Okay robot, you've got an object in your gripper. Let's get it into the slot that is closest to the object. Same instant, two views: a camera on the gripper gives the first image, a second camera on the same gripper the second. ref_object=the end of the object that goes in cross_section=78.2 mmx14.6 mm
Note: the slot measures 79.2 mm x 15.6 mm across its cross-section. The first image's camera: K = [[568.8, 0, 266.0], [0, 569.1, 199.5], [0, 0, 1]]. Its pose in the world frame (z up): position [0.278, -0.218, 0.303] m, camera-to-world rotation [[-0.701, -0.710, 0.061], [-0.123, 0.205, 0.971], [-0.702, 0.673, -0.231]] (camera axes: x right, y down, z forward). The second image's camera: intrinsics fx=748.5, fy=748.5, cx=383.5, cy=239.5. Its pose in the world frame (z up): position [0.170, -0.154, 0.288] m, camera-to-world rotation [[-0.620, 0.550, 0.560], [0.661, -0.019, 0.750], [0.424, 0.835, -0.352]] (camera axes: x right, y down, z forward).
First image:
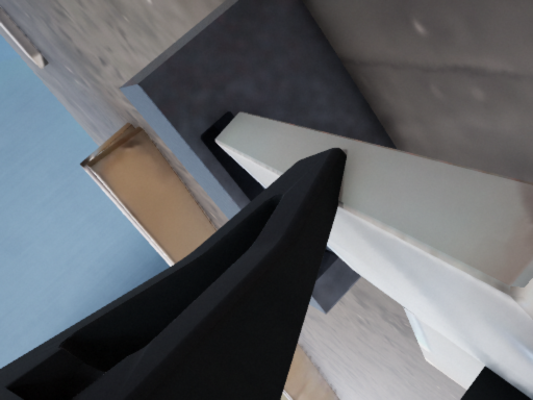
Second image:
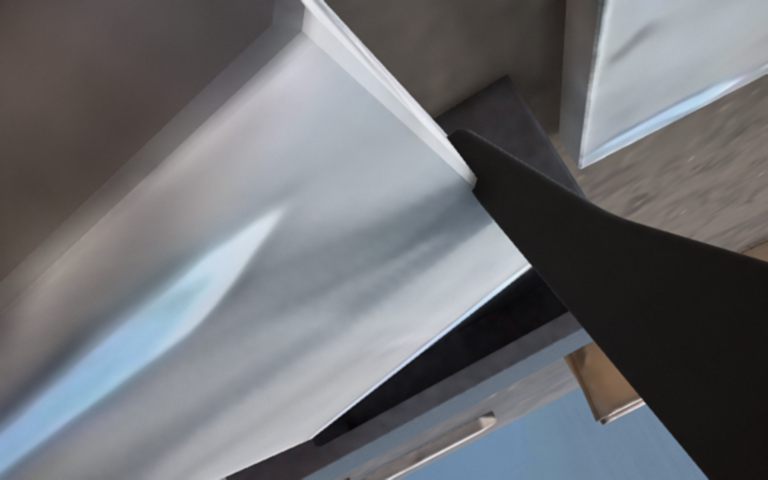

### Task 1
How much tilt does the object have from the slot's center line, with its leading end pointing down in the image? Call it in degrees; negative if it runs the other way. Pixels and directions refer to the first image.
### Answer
-6
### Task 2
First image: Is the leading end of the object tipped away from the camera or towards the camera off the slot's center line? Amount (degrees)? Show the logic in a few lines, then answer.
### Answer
Leading end at [299, 194]
50 mm back along its center line: [356, 225]
If it were straight, that would be at [377, 214]
The difference has a component of 15.7 px towards the camera
At about 2.71 px/mm, that's 15.7 / 2.71 = 5.8 mm
Its rear end leans asin(5.8 / 50) = 7° that way, so its leading end points away from the camera
=> 7 degrees away
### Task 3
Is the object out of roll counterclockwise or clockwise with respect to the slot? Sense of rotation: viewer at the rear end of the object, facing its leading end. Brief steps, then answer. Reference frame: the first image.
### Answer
Across its leading end, its midline runs from [286, 208] to [311, 179]
Matched to the slot, that would run from [284, 206] to [313, 181]
So it's rolled about 8° counterclockwise
=> counterclockwise
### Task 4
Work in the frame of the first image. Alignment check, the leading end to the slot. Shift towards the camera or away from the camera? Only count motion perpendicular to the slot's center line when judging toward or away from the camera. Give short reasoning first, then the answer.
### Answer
The first image: leading end at [299, 194], slot at [274, 200]
The second image: leading end at [408, 327], slot at [430, 353]
Let g be the gap along the axis, d the offset away from the first image's camera, and s the offset downward in the first image
s ≈ -5.1 mm
In the first image it looks 8.1 mm out along the axis: 0.46 g + 0.89 d + 0.02 s = 8.1
In the second image it looks -4.4 mm across the axis (down is positive): -0.98 d + 0.18 s = -4.4
Solving: g = 11.0 mm, d = 3.6 mm
=> towards
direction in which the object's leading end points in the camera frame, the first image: [-0.29, -0.20, 0.94]
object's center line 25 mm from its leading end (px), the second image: [379, 330]
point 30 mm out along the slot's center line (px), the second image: [395, 341]
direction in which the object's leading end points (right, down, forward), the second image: [0.29, 0.08, 0.95]
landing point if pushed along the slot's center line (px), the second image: [420, 332]
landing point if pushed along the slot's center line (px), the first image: [285, 190]
